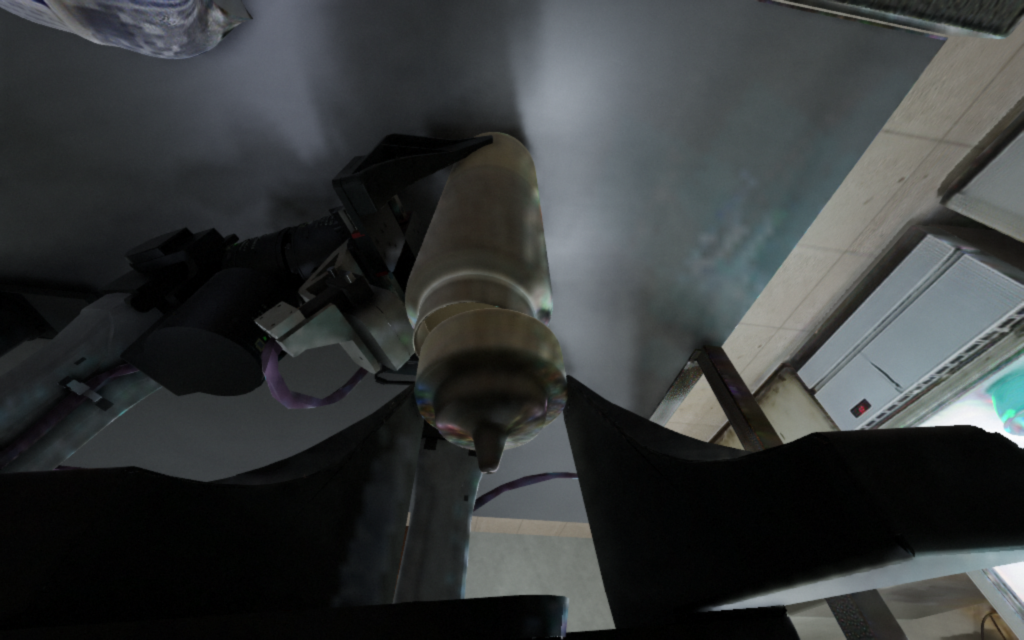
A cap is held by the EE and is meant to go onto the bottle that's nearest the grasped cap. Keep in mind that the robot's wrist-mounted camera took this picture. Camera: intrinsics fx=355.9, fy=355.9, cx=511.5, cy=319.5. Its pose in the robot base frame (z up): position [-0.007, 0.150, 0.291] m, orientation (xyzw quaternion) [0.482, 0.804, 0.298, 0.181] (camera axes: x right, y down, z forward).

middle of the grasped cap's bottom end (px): [491, 361]
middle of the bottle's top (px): [474, 349]
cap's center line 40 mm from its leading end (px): [492, 450]
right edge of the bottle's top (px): [536, 354]
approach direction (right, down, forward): [0.00, -0.65, 0.76]
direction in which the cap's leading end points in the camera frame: [-0.05, -0.66, 0.75]
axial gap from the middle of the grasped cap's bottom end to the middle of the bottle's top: 4.7 mm
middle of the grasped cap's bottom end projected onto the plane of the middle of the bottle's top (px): [492, 353]
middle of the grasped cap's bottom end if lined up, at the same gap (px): [473, 357]
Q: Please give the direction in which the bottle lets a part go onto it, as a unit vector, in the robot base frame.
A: [0.00, 0.00, -1.00]
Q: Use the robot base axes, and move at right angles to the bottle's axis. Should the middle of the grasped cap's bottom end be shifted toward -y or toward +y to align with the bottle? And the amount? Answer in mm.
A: -y, 7.6 mm
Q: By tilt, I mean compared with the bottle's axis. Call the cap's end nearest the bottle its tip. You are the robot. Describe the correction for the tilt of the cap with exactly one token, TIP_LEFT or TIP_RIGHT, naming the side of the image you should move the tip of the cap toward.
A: TIP_RIGHT
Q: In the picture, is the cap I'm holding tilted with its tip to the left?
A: Yes
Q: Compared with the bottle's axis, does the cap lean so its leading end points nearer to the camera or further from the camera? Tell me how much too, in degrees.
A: nearer, 0.4 degrees
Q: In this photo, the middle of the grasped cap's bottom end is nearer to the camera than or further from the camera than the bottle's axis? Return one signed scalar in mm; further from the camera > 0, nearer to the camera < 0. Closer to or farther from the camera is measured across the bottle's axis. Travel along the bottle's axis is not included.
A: 1.6
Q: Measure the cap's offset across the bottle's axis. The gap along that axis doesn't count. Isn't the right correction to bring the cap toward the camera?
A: Yes
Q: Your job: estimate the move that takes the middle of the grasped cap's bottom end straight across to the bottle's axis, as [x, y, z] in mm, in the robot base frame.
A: [1.3, -7.6, 0.0]
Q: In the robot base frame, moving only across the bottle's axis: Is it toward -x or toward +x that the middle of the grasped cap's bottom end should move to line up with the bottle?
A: +x
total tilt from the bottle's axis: 3.2 degrees
